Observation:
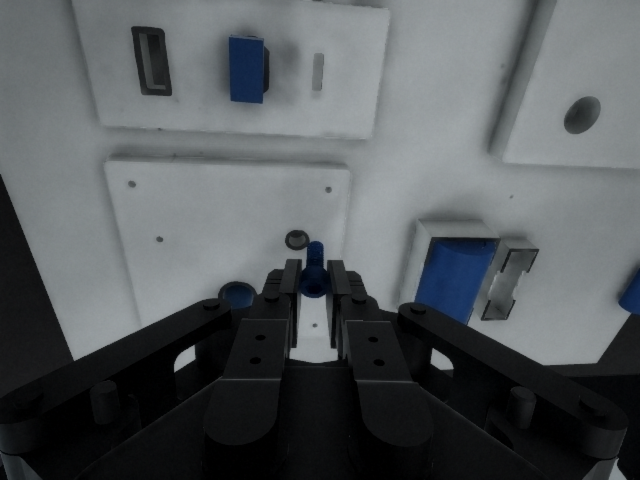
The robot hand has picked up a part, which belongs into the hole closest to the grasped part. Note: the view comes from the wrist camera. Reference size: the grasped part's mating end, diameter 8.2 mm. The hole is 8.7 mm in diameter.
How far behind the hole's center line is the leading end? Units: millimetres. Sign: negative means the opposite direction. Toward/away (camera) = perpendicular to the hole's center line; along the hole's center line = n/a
-1.7
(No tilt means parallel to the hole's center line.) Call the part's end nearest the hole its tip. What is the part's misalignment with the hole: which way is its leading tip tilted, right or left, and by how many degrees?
Right, 8 degrees
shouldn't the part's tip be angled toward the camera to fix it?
no
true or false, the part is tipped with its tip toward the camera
true
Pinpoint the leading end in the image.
(315, 246)
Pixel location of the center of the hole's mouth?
(297, 240)
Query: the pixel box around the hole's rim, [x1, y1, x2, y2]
[288, 233, 305, 247]
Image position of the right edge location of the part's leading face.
(323, 246)
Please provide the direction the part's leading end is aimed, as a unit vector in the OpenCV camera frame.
[0.02, -0.62, 0.78]
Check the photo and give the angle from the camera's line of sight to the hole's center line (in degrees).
31°
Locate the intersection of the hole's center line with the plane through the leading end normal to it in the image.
(298, 252)
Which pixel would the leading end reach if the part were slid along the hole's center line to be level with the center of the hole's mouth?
(313, 235)
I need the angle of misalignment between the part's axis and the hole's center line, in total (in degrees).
10°
